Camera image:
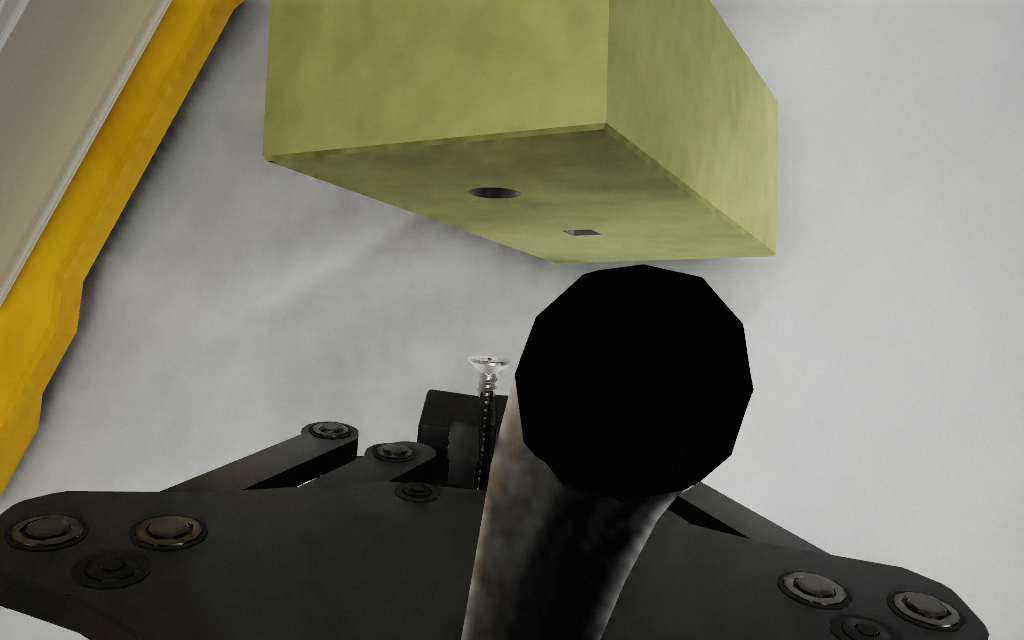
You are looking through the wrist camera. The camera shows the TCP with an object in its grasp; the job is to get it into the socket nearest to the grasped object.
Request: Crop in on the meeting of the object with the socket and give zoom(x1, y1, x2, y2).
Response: zoom(290, 130, 680, 520)
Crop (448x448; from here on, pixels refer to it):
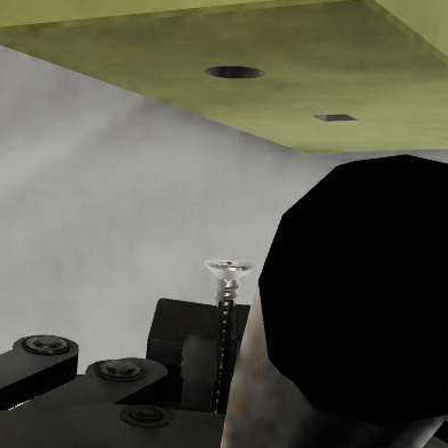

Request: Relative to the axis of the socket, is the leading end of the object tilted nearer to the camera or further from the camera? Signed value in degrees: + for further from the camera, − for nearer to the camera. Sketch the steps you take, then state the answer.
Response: If it were straight, the object would be seen about 88° from end-on
It's seen about 97° from end-on
Its back end leans 97 - 88 = 9° further from the camera, so its leading end points nearer to the camera
So: -9

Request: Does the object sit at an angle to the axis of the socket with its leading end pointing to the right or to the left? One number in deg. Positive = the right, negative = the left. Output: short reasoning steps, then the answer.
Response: Leading end at [229, 263]
10 mm back along its center line: [221, 334]
If it were straight, that would be at [226, 336]
The difference has a component of 4.7 px to the left
At about 7.28 px/mm, that's 4.7 / 7.28 = 0.6 mm
Its back end leans asin(0.6 / 10) = 3° that way, so its leading end points to the right
So: 3

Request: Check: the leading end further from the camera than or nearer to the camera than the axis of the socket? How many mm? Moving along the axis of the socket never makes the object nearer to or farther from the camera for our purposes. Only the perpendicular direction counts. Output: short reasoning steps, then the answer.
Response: Leading end at [229, 263], socket at [234, 72]
Gap along the axis ≈ 27.0 mm
Pushed straight in, it lands at [235, 69]
Its miss has a component of 3.2 px nearer to the camera
Scale that way ≈ 1.5 px/mm
Offset = 3.2 / 1.5 = 2.1 mm
So: 2.1 mm nearer

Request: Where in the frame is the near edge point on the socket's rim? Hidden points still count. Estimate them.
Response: [235, 66]

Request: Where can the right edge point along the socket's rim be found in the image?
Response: [263, 73]

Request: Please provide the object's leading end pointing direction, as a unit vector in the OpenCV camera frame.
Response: [0.10, -0.99, -0.09]
